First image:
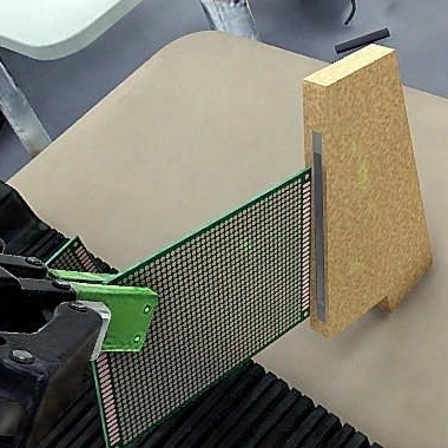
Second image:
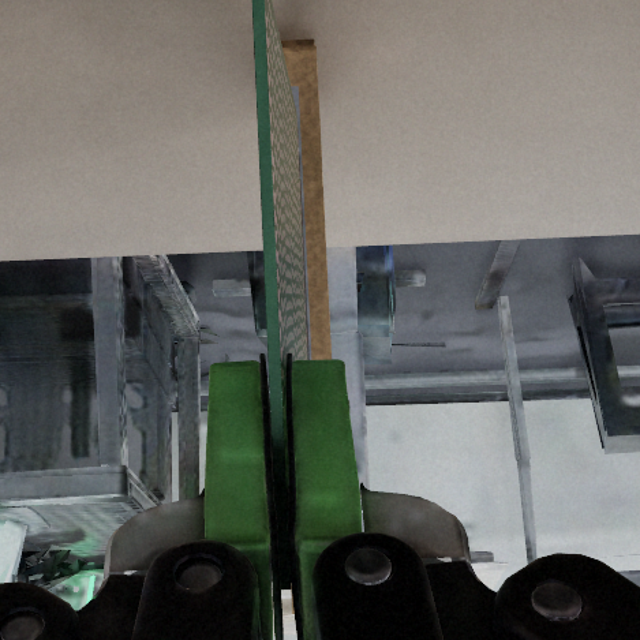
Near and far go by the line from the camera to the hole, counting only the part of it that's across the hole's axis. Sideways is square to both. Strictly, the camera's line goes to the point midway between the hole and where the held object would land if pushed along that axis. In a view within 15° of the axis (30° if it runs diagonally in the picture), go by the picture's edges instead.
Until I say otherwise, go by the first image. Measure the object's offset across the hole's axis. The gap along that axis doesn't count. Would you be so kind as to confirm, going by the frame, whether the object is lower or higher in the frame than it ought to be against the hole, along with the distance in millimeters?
Lower, 1.9 mm
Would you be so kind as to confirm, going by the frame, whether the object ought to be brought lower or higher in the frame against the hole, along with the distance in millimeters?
Higher, 1.9 mm
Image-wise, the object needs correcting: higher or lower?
Higher
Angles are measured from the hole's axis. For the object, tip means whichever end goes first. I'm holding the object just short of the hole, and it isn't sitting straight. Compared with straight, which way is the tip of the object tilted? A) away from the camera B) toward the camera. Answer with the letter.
A
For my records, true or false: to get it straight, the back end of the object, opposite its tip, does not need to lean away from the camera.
False
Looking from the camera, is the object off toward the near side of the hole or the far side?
Far side
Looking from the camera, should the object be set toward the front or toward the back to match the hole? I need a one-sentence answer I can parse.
It should be set toward the front.
